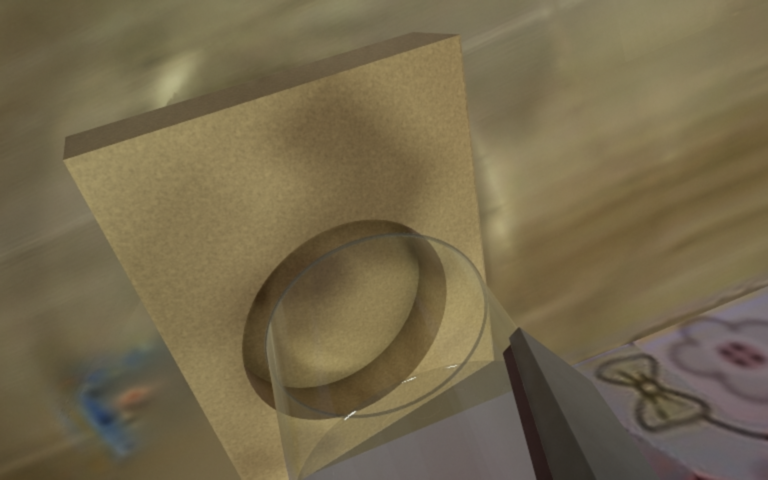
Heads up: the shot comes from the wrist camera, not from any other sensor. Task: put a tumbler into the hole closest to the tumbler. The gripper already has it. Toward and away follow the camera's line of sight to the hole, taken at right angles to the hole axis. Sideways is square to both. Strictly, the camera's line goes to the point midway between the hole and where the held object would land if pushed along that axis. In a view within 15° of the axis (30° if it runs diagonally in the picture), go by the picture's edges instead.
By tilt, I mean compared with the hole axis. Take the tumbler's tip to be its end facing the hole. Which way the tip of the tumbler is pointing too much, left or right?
It points too much to the right.

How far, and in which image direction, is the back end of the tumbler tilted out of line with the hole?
14° to the left
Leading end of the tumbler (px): (381, 333)
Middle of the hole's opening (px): (355, 325)
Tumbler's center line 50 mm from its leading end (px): (437, 466)
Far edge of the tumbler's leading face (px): (432, 392)
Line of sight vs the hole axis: 42 deg
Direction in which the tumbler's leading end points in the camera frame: [-0.27, -0.47, 0.84]
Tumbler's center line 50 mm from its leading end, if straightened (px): (482, 439)
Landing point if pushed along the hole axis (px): (367, 318)
